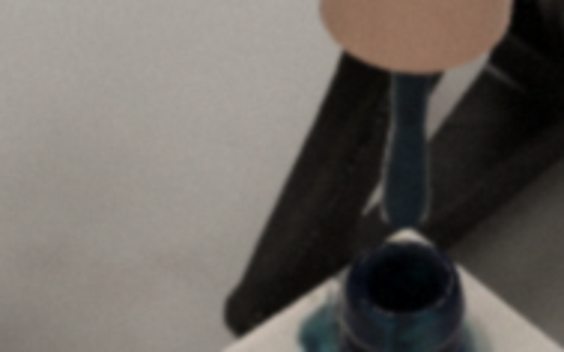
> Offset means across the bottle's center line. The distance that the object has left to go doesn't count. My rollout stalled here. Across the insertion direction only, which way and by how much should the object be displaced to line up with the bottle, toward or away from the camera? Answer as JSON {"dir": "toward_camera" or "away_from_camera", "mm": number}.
{"dir": "toward_camera", "mm": 4}
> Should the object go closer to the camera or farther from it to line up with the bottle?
Closer
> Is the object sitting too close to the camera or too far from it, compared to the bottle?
Too far
